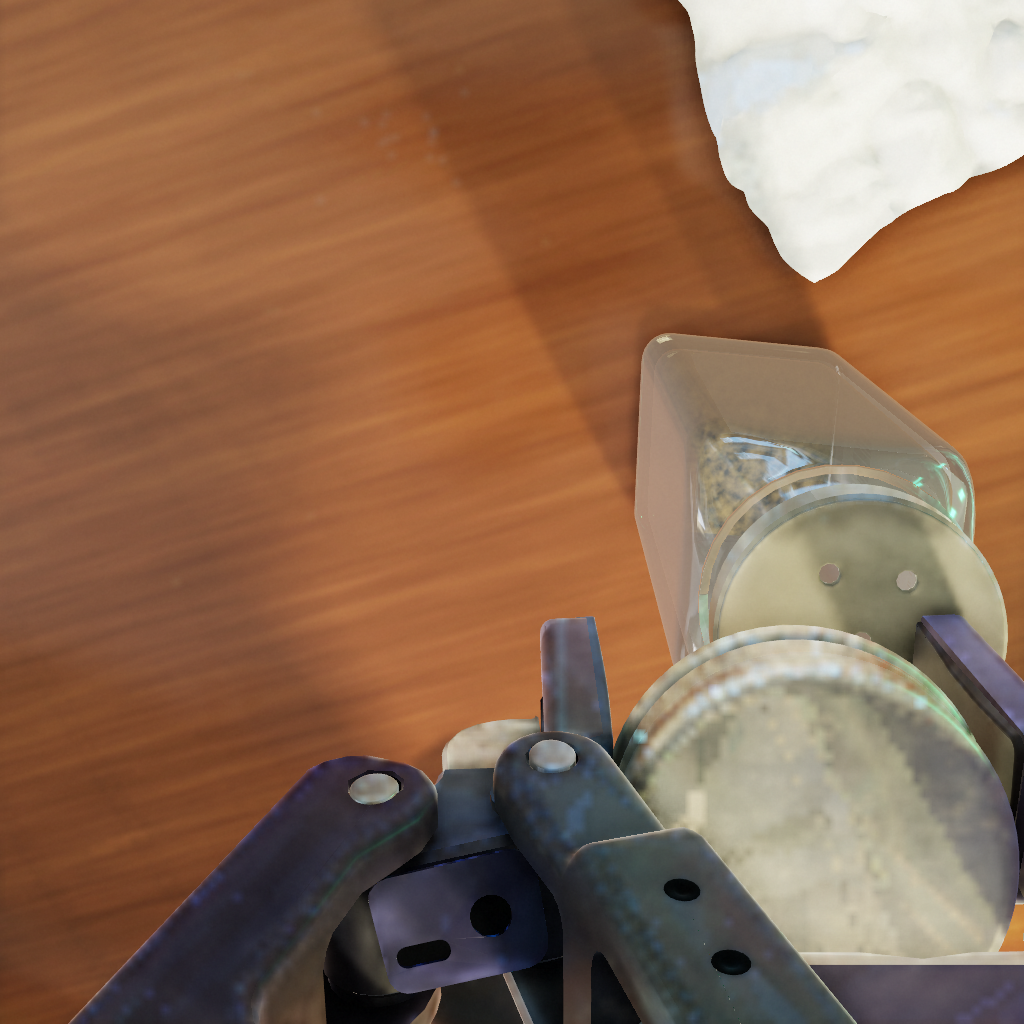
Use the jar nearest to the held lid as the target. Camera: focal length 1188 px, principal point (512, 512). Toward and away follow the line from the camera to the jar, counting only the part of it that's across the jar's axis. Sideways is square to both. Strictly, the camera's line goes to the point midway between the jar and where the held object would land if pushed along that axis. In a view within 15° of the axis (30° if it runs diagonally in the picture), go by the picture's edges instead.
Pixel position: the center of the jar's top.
(860, 645)

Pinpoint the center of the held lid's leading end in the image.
(797, 819)

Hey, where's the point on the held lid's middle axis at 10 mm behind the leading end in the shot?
(819, 858)

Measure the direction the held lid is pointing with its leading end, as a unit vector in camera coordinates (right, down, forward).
[0.00, -0.18, 0.98]

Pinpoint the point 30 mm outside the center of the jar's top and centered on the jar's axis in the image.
(937, 749)

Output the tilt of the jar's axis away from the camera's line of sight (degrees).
28

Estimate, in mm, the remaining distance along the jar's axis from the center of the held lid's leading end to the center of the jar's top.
28 mm

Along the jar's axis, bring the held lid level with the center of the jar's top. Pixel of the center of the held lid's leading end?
(748, 710)

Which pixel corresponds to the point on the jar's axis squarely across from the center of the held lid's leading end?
(932, 742)

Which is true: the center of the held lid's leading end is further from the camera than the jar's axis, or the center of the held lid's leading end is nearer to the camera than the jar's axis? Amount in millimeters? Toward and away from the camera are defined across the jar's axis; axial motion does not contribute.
1 mm further

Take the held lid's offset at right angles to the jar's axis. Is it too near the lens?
No

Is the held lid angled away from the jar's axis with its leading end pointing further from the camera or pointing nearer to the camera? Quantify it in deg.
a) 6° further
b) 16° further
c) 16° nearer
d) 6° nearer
a

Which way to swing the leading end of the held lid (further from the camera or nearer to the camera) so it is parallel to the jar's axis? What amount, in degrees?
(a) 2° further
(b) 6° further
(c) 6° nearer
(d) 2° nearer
c
